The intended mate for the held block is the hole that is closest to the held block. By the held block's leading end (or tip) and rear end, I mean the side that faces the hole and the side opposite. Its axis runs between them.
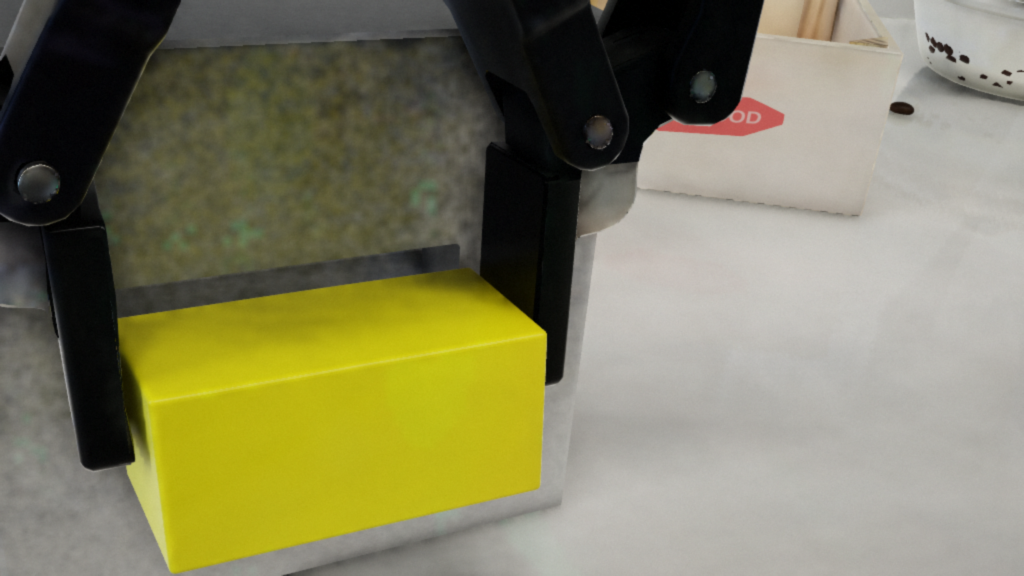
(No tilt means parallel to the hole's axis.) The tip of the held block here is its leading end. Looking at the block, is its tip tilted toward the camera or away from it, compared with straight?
away

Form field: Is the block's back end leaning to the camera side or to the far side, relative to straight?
The back end leans 4° to the camera side.

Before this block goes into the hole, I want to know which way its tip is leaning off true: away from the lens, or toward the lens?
Away from the lens
